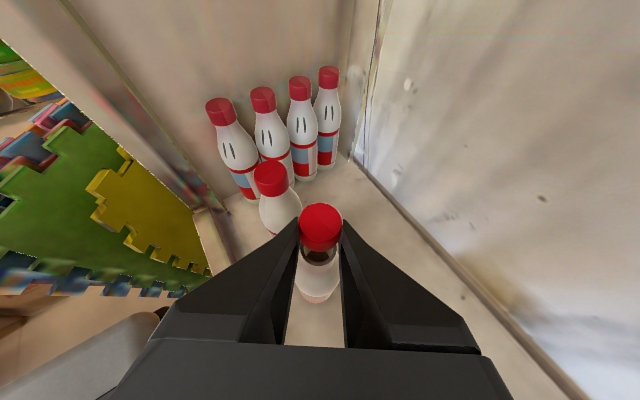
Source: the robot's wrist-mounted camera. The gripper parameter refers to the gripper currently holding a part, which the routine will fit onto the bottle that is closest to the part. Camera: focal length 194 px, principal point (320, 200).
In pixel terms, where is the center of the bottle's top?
(318, 247)
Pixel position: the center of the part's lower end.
(319, 231)
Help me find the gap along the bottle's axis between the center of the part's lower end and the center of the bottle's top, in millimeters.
1.6 mm
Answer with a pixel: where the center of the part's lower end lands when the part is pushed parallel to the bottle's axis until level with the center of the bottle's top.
(319, 232)
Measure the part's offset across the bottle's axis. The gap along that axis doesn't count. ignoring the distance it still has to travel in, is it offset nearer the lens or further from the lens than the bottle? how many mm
further from the lens, 9.4 mm
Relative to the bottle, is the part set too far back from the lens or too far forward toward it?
Too far back from the lens, 9.4 mm.
